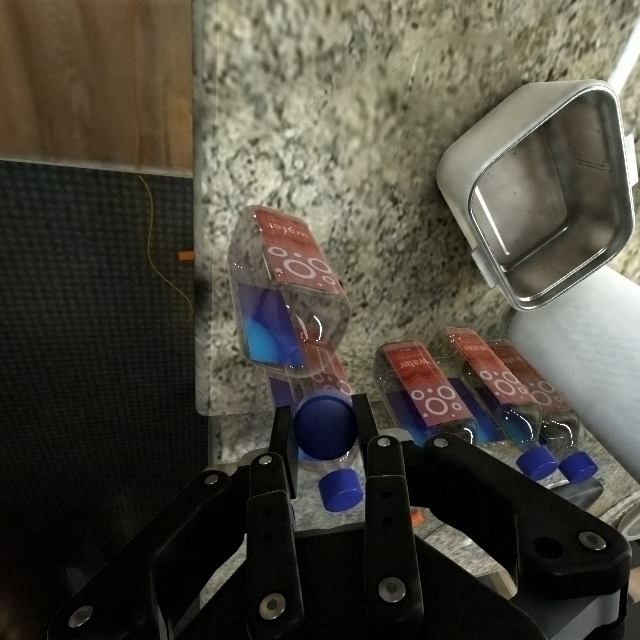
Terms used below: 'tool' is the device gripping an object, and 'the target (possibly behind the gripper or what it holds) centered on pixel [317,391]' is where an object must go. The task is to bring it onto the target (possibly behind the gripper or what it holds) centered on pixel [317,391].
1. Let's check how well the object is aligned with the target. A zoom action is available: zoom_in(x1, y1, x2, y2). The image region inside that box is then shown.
zoom_in(280, 350, 390, 460)
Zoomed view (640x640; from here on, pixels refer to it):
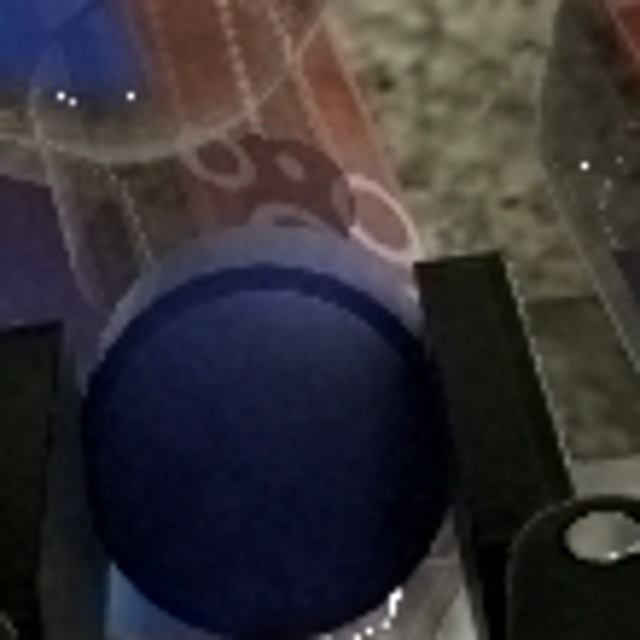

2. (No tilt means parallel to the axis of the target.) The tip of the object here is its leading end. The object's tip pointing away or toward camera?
away

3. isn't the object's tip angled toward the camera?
no

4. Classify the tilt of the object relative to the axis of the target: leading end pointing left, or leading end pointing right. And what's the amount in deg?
right, 5°

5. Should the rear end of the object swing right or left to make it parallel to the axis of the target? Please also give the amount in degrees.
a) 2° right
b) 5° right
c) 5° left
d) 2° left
b

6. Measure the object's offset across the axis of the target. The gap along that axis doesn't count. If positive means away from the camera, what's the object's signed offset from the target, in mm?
+5 mm

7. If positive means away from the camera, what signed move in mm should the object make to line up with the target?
-5 mm
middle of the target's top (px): (217, 240)
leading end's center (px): (268, 403)
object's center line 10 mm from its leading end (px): (267, 435)
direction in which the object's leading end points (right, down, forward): [0.03, 0.00, 1.00]
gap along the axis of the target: 14 mm
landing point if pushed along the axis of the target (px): (226, 278)
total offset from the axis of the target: 5 mm
